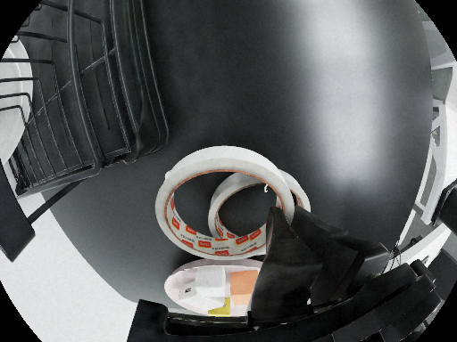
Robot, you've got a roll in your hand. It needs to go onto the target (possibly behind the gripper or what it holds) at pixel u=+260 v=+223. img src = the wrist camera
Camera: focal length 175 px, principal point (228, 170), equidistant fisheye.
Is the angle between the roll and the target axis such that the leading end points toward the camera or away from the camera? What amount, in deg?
toward, 4°
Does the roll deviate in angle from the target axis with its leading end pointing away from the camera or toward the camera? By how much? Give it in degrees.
toward, 4°
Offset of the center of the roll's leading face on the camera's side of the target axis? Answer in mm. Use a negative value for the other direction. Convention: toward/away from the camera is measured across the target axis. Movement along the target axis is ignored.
29
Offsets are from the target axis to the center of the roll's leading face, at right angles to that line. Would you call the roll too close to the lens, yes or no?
Yes
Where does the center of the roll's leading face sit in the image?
(224, 205)
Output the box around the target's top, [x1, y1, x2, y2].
[207, 176, 309, 255]
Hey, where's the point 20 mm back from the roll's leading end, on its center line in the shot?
(224, 225)
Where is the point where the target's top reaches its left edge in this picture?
(208, 228)
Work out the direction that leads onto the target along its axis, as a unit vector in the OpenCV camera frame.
[0.01, -0.41, 0.91]
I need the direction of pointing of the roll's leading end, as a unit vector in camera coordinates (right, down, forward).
[-0.01, -0.47, 0.88]
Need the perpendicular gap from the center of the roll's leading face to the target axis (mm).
40 mm
